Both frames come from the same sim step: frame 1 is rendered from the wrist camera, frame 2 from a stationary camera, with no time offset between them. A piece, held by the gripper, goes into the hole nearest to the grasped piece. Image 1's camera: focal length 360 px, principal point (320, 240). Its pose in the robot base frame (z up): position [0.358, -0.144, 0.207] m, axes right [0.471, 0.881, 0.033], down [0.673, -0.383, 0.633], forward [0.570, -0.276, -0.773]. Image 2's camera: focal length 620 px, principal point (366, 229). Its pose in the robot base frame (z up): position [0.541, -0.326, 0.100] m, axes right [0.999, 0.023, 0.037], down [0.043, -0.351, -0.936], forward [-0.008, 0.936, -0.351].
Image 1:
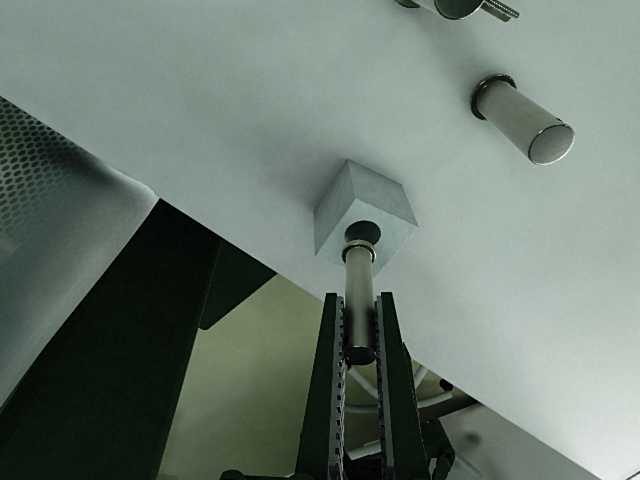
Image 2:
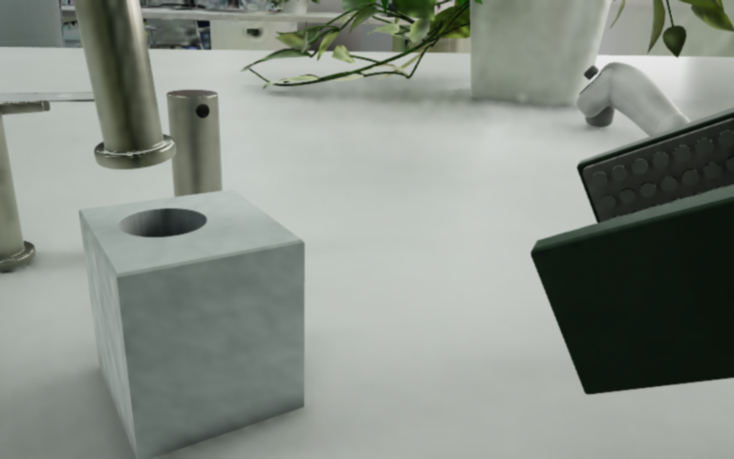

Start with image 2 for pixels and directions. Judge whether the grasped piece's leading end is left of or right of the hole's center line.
left
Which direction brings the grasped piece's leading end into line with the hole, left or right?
right
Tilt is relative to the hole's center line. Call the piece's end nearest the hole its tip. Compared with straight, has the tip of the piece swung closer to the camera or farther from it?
farther
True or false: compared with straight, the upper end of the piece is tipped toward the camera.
True
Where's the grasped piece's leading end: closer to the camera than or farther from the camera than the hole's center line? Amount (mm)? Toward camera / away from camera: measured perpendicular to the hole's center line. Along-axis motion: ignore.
closer, 1 mm
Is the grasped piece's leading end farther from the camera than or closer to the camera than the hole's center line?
closer
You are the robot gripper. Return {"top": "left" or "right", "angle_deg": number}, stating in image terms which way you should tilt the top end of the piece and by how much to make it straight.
{"top": "right", "angle_deg": 5}
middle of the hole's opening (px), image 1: (362, 235)
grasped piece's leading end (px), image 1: (358, 252)
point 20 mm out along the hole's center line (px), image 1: (367, 258)
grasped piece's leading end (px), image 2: (137, 157)
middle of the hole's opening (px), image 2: (163, 221)
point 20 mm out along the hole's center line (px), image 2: (157, 144)
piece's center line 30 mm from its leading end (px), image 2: (112, 27)
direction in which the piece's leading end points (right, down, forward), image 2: [0.02, 0.90, 0.43]
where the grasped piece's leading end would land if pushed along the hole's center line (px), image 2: (143, 225)
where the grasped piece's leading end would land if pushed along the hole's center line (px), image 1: (355, 232)
